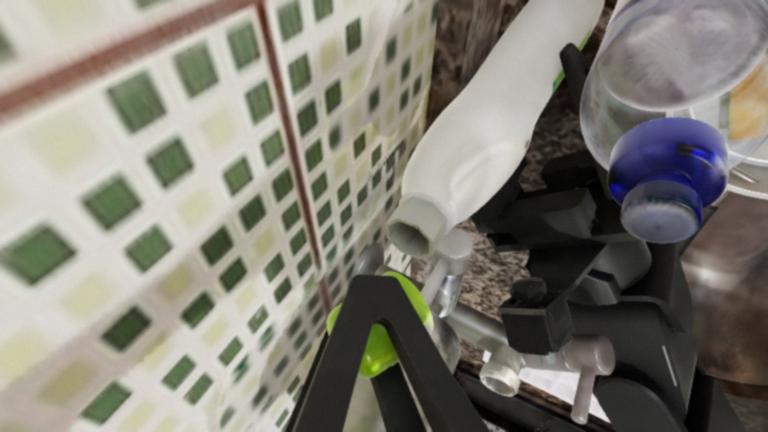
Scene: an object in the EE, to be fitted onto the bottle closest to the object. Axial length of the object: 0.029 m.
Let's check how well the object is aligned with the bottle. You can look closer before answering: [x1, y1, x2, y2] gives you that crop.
[330, 170, 530, 370]
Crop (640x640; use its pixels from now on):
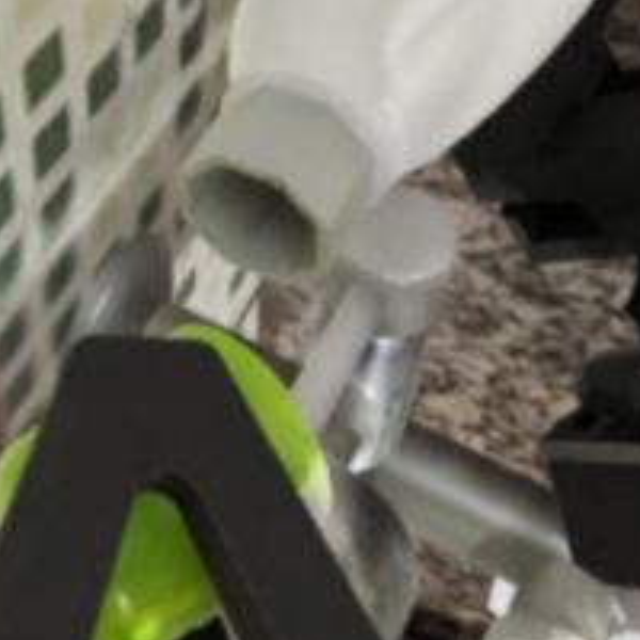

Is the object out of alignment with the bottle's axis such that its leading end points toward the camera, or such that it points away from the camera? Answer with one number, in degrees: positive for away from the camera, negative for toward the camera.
2.4

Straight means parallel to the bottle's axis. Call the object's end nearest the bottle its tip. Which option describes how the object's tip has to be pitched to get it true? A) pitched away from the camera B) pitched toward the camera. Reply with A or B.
B

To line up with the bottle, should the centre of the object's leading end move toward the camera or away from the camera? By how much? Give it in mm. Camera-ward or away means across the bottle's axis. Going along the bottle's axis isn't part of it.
toward, 5.3 mm

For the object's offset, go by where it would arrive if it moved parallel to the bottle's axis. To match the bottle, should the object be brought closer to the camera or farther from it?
Closer
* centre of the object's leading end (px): [247, 427]
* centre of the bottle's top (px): [251, 222]
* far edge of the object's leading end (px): [215, 468]
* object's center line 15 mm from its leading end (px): [142, 501]
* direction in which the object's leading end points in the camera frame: [0.76, -0.40, 0.51]
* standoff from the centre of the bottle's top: 19.8 mm
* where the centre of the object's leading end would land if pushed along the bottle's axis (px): [323, 296]
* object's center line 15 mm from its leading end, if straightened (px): [180, 541]
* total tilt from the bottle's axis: 21.7°
